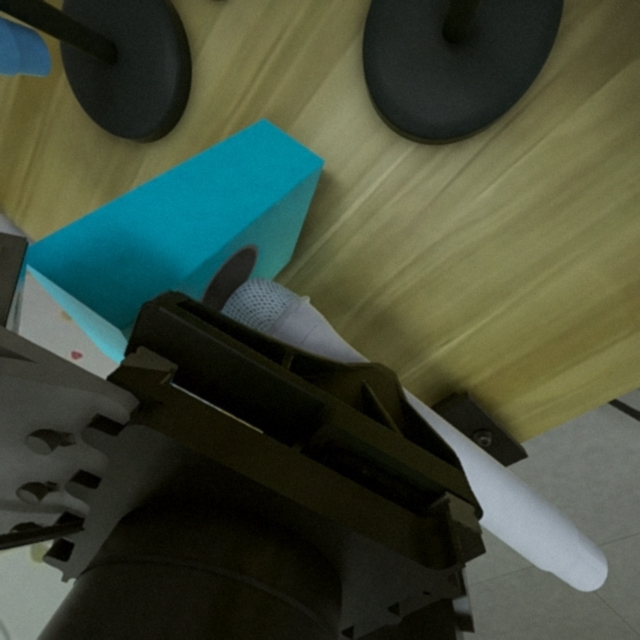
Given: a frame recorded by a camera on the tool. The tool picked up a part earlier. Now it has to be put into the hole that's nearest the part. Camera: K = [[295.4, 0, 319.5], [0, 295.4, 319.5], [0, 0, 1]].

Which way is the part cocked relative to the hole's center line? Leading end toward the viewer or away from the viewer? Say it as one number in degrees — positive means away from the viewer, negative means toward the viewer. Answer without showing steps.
+4

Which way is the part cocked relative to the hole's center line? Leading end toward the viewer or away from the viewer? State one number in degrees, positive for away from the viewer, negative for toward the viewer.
+4

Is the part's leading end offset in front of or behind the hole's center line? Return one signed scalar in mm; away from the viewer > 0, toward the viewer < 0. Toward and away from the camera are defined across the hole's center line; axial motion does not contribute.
+1.8

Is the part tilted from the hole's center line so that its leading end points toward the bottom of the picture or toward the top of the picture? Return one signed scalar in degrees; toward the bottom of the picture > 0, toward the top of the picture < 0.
-2

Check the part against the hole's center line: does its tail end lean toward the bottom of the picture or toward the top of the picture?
Down

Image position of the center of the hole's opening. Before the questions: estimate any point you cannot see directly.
(230, 283)

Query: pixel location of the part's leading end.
(237, 299)

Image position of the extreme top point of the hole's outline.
(254, 250)

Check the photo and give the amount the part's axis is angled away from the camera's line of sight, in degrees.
71

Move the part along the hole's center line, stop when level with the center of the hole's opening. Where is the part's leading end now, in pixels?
(225, 290)
